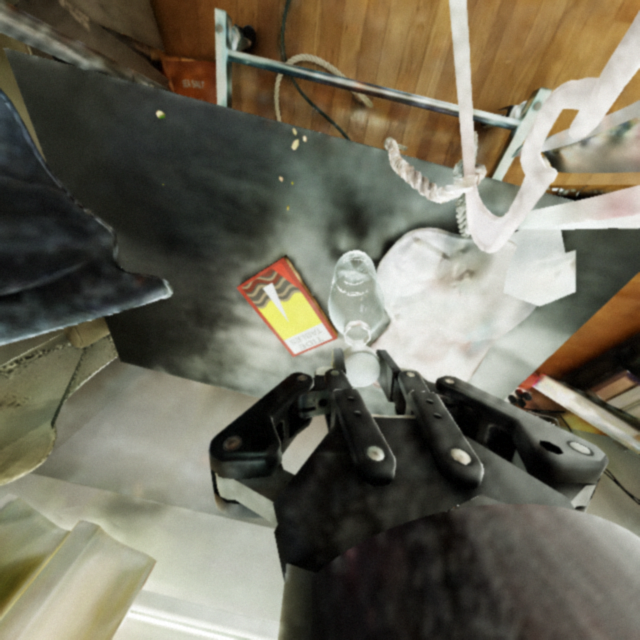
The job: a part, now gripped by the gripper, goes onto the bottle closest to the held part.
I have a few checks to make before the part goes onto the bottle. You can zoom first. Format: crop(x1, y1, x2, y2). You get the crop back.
crop(320, 300, 420, 400)
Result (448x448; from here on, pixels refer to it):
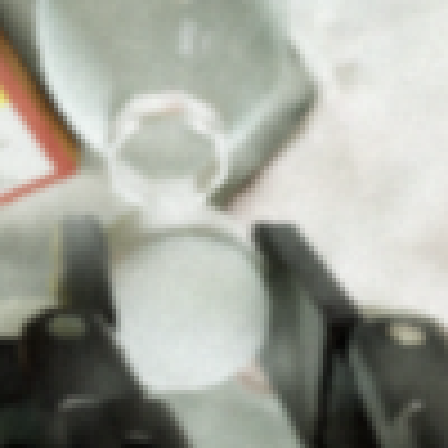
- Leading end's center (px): (170,278)
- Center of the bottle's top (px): (166,164)
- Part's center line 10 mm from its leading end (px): (181,306)
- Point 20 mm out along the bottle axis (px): (168,227)
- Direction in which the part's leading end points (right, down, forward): [-0.01, -0.26, 0.96]
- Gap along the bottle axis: 33 mm
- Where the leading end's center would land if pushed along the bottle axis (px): (167,165)

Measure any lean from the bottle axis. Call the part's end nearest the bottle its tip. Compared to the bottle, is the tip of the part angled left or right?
Left.

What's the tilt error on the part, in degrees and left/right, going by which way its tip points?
9° left

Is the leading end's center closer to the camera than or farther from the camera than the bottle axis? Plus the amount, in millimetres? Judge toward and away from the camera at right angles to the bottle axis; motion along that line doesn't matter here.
0 mm

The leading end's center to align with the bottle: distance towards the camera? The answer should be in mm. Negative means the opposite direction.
0

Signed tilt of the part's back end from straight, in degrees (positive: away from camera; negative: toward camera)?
-15°

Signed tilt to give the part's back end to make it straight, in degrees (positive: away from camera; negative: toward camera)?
+15°
